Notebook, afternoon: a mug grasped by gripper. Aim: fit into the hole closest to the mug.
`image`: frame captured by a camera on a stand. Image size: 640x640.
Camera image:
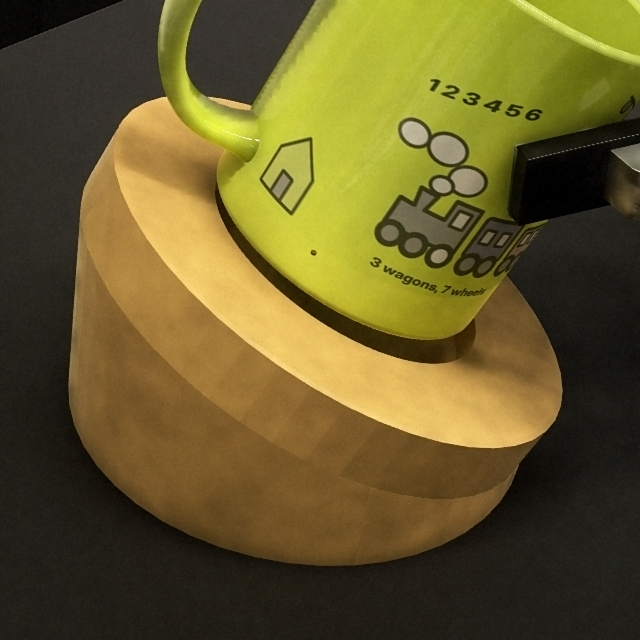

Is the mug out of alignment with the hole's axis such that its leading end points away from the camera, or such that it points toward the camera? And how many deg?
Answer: away, 1°
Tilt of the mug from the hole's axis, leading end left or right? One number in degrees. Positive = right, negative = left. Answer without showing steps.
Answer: 1
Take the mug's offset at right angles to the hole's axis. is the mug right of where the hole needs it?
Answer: no
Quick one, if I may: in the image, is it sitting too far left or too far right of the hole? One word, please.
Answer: left
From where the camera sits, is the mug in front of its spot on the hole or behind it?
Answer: behind
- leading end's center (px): (344, 241)
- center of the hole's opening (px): (348, 257)
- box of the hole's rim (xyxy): [215, 159, 474, 362]
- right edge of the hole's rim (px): (473, 344)
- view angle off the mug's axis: 65°
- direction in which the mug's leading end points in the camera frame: [-0.50, 0.73, 0.46]
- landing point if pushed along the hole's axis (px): (340, 247)
